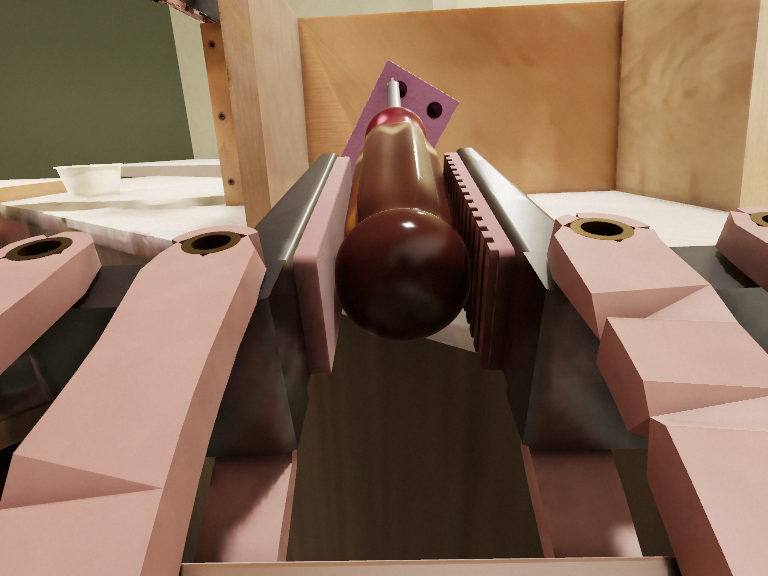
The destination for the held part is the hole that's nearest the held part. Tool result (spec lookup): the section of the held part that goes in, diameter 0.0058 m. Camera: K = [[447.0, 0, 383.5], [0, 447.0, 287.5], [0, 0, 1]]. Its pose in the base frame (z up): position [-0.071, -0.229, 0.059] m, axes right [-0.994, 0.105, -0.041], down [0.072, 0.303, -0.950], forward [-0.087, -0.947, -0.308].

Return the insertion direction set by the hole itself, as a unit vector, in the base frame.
[-0.11, -0.99, 0.00]
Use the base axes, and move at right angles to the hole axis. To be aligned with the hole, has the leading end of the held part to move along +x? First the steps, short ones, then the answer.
Move right ≈ 3.6 mm, along [-0.99, 0.11, -0.04]
Move toward the bottom of the picture ≈ 1.5 mm, along [0.04, 0.00, -1.00]
x: 3.6 × -0.99 + 1.5 × 0.04 = -3.5 mm
Final answer: No
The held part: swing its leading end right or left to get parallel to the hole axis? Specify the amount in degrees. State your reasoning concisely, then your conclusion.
Leading end at [392, 83]
50 mm back along its center line: [393, 103]
If it were straight, that would be at [394, 67]
The difference has a component of 0.0 px left
At about 2.39 px/mm, that's 0.0 / 2.39 = 0.0 mm
Its tail end leans asin(0.0 / 50) = 0° that way
Final answer: 0°
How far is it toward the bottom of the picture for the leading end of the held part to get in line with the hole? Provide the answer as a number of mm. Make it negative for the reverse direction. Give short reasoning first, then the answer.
Leading end at [392, 83], hole at [399, 89]
Gap along the axis ≈ 14.4 mm
Pushed straight in, it lands at [392, 86]
Its miss has a component of 3.1 px toward the top of the picture
Scale that way ≈ 1.99 px/mm
Offset = 3.1 / 1.99 = 1.6 mm
Final answer: +1.6
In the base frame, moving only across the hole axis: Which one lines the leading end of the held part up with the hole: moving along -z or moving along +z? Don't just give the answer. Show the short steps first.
Move right ≈ 3.6 mm, along [-0.99, 0.11, -0.04]
Move toward the bottom of the picture ≈ 1.5 mm, along [0.04, 0.00, -1.00]
z: 3.6 × -0.04 + 1.5 × -1.0 = -1.6 mm
Final answer: -z
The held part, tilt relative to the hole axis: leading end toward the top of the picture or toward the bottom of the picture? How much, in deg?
16° up
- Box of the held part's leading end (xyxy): [386, 76, 399, 90]
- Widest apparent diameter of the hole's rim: 18 px
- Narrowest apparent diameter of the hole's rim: 16 px
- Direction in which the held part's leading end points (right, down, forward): [0.01, -0.56, 0.83]
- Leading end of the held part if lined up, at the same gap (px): [399, 86]
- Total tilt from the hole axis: 16°
